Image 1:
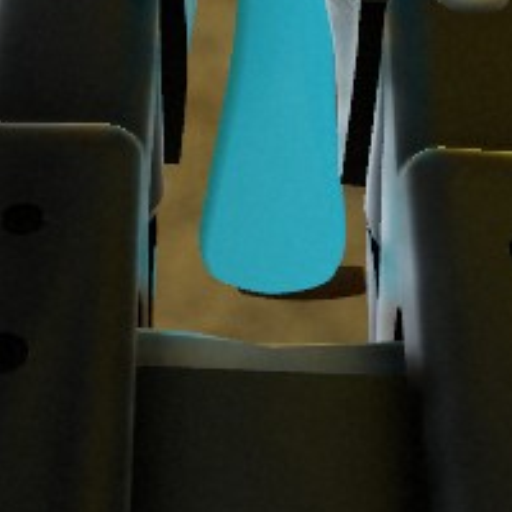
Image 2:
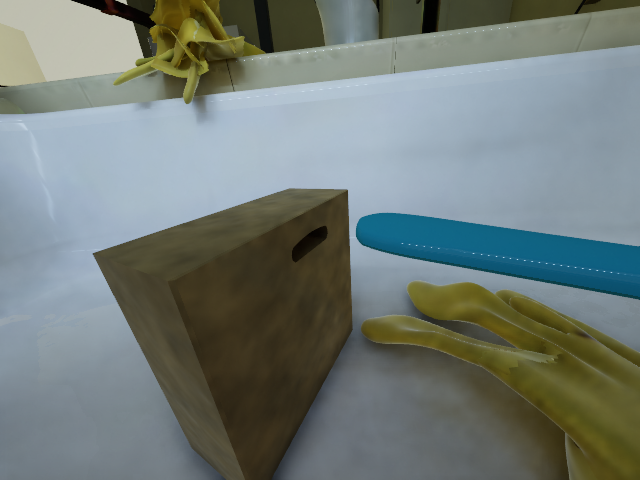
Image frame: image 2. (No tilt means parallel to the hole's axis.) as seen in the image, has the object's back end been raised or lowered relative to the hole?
it's been lowered.
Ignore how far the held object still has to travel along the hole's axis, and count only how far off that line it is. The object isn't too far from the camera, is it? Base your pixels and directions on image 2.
Yes, it is.
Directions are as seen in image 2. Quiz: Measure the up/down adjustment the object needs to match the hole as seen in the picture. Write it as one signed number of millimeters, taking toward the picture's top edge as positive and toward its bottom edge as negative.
-7.7 mm
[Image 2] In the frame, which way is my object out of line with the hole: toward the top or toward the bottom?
top
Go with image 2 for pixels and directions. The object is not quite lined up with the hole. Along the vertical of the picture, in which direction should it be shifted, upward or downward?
Downward
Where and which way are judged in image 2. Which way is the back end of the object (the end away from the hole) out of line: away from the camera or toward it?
Toward it
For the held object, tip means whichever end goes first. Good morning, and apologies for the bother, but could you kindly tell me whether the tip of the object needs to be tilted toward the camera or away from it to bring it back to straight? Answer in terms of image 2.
Toward
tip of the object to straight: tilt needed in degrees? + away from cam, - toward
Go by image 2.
-8°
